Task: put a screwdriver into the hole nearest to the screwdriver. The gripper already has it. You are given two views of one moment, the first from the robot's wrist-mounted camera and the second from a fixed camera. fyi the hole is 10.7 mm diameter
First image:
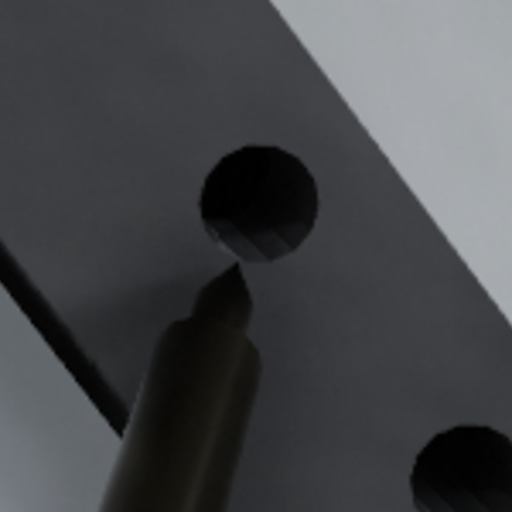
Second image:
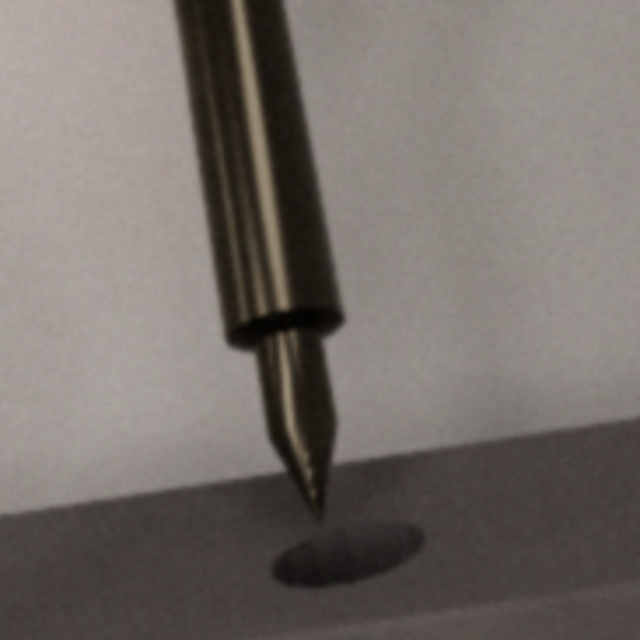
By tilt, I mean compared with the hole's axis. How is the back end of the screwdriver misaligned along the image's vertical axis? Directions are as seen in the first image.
Tilted down
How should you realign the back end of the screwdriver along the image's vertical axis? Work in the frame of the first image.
Tilt it up
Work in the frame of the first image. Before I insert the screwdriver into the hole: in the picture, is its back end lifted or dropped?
Dropped
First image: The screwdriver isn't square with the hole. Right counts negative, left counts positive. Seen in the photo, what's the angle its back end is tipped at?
19°
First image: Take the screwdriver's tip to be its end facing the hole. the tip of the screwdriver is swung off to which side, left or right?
right
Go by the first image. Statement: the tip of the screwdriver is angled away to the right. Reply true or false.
true
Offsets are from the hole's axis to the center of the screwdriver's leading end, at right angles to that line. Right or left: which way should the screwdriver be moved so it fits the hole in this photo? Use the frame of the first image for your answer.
right
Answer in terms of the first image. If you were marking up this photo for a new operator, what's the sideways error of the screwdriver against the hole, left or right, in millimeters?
Left, 2 mm
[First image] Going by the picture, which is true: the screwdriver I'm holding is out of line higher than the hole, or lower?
lower
